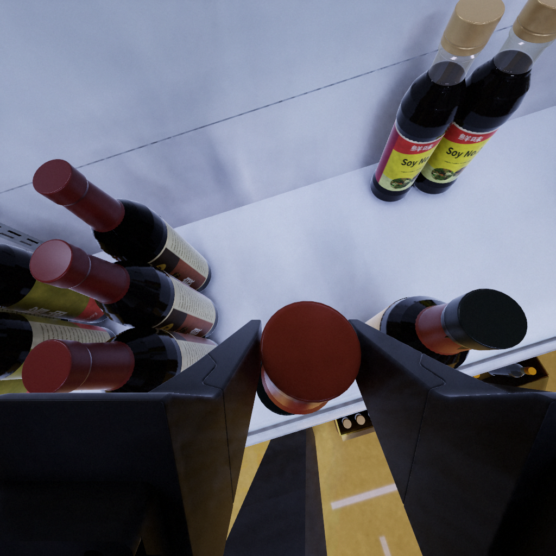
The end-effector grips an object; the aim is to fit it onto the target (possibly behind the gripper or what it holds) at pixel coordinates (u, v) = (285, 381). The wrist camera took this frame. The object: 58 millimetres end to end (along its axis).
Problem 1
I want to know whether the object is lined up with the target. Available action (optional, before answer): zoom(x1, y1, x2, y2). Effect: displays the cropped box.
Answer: zoom(250, 290, 420, 460)
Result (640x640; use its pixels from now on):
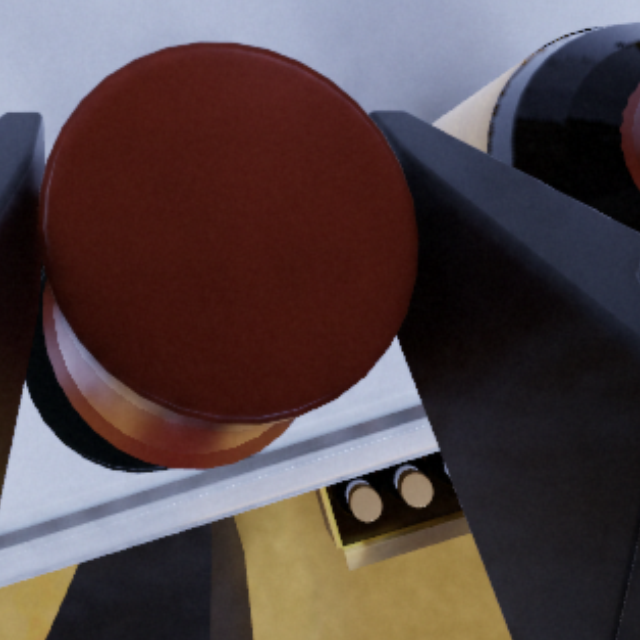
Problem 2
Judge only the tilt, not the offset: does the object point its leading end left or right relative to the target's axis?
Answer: Left
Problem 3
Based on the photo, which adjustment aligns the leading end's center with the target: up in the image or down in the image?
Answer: Down
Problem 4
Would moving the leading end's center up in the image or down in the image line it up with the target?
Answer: Down
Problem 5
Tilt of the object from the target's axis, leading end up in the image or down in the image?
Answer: Down
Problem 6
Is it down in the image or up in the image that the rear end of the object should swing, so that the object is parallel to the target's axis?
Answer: Down
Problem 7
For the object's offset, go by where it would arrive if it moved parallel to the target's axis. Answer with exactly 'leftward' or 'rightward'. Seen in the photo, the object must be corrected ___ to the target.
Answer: leftward
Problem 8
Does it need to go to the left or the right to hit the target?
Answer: left
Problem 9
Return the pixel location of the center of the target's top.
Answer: [132, 345]
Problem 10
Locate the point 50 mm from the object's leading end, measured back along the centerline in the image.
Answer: [219, 223]
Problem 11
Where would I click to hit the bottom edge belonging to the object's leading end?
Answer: [189, 471]
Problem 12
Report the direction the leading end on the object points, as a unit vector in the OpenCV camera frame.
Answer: [0.00, 0.47, 0.88]
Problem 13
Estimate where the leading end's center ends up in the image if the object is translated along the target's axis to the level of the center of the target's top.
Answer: [185, 308]
